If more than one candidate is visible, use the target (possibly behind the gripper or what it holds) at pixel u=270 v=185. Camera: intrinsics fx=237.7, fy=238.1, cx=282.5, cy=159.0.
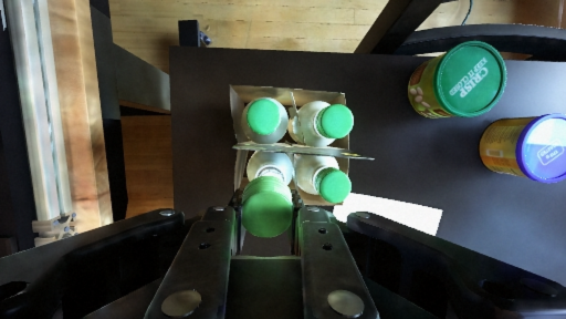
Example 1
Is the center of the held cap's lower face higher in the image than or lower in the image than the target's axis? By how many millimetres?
4.9 mm higher

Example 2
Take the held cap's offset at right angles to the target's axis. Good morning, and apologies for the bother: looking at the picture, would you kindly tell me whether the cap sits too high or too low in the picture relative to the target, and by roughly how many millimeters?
Too high, by 4.9 mm

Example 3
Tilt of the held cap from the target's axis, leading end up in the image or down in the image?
Up

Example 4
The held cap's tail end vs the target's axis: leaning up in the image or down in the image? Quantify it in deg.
12 degrees down
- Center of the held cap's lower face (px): [267, 198]
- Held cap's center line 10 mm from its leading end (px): [266, 207]
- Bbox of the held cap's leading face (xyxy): [242, 175, 291, 219]
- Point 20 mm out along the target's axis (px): [271, 191]
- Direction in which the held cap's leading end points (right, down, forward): [-0.05, -0.31, 0.95]

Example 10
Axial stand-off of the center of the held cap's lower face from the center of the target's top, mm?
Hard to tell from nearly end-on: roughly 49 to 68 mm. A look from the side would help.
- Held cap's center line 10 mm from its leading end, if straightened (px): [267, 203]
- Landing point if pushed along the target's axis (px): [267, 178]
